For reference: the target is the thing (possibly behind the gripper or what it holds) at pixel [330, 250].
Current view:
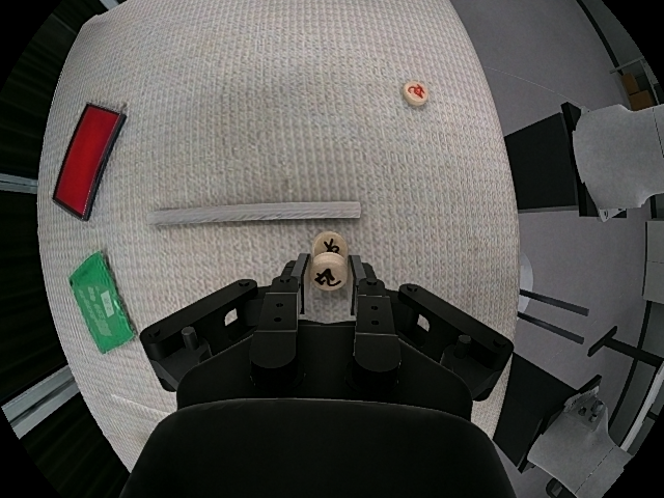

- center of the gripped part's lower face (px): x=329, y=266
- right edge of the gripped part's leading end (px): x=347, y=267
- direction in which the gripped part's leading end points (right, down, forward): [0.00, -0.53, 0.85]
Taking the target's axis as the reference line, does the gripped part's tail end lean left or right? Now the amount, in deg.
left, 4°
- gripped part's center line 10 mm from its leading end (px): x=328, y=276
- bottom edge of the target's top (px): x=330, y=267
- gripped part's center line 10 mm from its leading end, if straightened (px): x=330, y=268
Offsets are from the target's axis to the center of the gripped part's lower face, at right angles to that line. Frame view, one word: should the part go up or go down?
up
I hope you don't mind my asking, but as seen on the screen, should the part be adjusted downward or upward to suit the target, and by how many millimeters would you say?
Upward, 9.8 mm
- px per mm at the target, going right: 1.5
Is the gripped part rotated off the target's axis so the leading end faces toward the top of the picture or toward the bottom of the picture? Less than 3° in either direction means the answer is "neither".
up
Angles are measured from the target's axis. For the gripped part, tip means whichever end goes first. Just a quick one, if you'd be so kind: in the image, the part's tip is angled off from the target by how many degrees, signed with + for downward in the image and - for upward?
-28°
